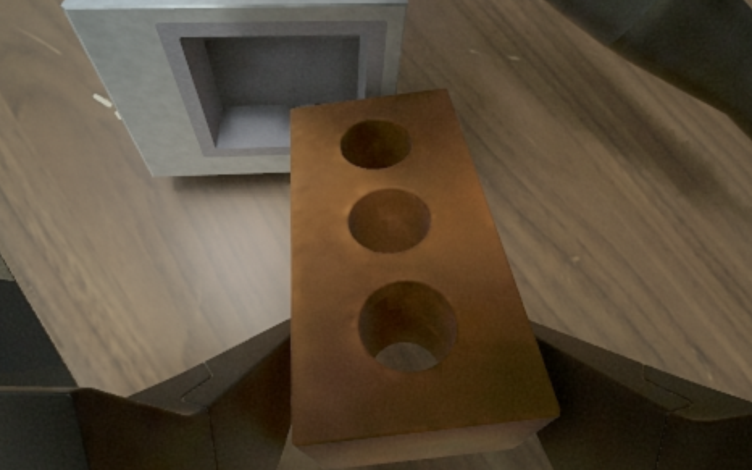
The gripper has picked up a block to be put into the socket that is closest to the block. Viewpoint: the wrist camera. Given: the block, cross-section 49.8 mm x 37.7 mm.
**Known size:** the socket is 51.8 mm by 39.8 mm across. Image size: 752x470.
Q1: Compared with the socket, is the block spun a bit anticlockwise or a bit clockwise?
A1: anticlockwise
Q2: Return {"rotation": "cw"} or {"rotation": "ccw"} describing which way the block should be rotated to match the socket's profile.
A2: {"rotation": "cw"}
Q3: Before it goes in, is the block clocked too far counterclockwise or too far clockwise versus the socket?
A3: counterclockwise
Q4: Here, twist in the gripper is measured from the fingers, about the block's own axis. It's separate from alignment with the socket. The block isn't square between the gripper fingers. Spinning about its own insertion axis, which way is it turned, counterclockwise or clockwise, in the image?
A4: counterclockwise
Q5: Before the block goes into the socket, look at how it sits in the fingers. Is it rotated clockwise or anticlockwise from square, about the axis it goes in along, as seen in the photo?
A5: It's rotated anticlockwise from square.
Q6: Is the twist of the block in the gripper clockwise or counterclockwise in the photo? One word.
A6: counterclockwise
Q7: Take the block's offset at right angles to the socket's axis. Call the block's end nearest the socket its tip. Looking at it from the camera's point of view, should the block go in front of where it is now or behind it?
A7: front
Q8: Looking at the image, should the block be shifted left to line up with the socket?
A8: Yes
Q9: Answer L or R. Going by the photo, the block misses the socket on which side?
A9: R
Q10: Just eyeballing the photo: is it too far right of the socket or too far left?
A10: It's too far right.
